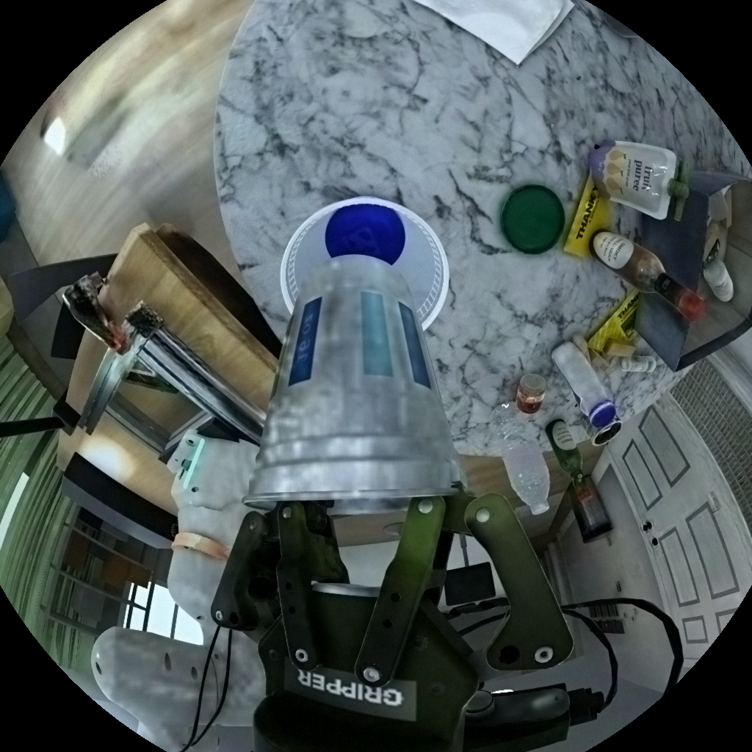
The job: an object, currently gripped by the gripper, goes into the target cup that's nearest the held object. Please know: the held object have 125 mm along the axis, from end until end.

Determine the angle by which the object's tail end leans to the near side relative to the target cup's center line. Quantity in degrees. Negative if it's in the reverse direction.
-18

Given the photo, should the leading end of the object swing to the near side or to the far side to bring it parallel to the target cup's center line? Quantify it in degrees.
far side, 18°

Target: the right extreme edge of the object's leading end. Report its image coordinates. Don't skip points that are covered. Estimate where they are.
(406, 295)

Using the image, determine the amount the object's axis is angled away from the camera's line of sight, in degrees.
44°

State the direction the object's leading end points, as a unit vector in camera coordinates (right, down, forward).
[-0.05, -0.86, 0.50]

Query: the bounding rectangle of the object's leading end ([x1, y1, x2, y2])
[302, 253, 406, 327]

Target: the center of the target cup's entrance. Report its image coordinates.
(364, 285)

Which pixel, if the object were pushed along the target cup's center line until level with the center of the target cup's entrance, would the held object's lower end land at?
(355, 284)

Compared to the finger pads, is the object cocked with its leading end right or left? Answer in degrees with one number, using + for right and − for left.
-1

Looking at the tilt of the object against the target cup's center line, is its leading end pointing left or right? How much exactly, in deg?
left, 3°

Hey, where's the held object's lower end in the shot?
(354, 294)

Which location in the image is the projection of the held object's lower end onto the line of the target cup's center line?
(364, 295)

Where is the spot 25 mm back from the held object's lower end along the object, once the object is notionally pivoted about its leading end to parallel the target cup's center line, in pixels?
(353, 314)
